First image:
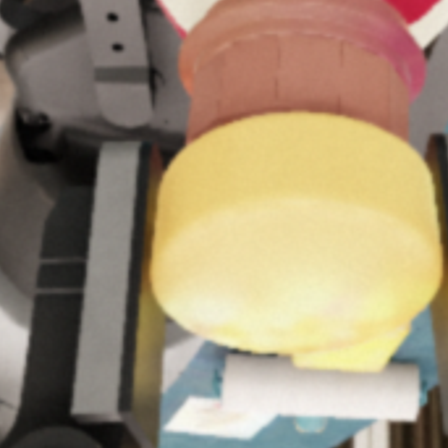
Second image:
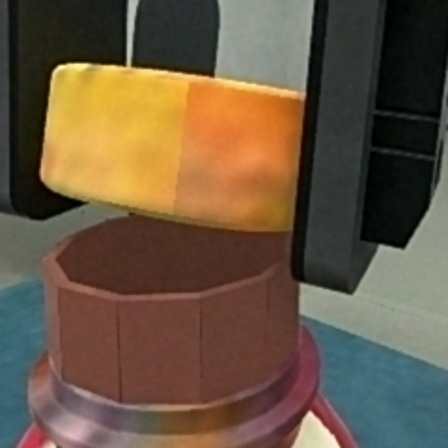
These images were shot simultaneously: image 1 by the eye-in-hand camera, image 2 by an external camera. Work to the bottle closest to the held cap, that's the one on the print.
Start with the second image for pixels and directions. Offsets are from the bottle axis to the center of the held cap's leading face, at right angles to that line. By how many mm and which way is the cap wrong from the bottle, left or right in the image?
2 mm right
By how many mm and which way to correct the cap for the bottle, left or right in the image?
2 mm left
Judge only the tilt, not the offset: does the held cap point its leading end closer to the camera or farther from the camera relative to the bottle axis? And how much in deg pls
5.4° closer
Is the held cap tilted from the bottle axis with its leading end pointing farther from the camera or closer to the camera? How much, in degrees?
5.4° closer
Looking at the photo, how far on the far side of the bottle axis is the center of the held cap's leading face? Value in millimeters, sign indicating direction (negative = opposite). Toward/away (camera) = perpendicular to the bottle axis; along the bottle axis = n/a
2
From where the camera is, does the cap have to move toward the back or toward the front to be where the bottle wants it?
front
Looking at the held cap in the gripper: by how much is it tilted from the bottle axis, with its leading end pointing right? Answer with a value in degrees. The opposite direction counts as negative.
-9.1
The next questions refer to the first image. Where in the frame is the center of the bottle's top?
(296, 167)
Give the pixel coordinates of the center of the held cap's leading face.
(300, 190)
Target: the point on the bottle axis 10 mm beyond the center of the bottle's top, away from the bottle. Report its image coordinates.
(291, 229)
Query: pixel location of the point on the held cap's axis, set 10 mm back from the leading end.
(301, 249)
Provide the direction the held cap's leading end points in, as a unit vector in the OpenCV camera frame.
[-0.08, -0.77, 0.64]
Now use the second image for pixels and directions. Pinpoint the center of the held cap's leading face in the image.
(192, 200)
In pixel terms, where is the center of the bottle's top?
(177, 243)
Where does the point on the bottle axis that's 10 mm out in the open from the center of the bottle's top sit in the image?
(174, 171)
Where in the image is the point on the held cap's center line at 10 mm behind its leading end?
(201, 129)
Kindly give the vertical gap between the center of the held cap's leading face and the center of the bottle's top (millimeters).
5
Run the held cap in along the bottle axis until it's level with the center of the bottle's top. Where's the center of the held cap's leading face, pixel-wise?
(194, 237)
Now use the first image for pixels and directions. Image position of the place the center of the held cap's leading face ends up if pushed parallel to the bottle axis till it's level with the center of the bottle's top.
(302, 158)
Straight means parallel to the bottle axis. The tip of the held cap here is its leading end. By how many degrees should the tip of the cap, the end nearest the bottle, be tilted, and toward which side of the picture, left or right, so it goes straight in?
4.6° to the right
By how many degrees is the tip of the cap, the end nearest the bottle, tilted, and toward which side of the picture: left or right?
4.6° to the left
